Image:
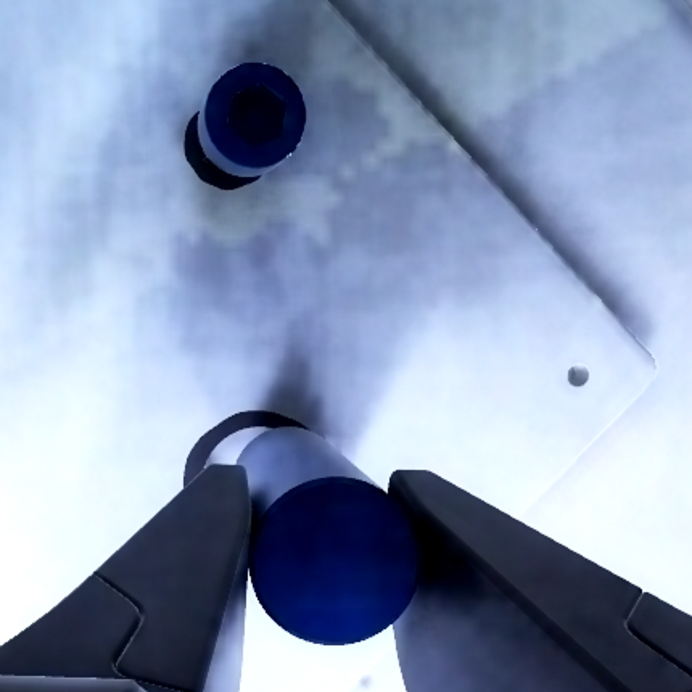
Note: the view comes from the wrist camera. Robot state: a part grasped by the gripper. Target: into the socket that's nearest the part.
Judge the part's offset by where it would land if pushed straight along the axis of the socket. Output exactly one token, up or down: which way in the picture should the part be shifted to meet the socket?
down

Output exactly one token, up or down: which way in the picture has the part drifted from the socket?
up

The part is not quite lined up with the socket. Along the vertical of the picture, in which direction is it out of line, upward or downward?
Upward

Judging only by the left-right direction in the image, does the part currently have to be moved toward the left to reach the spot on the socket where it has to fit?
Yes

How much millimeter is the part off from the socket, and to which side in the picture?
3.3 mm to the right

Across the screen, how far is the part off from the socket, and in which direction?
3.3 mm to the right

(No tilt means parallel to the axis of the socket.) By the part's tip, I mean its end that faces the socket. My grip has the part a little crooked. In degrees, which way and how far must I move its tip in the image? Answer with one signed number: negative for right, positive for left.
7°

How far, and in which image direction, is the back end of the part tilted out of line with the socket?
7° to the left
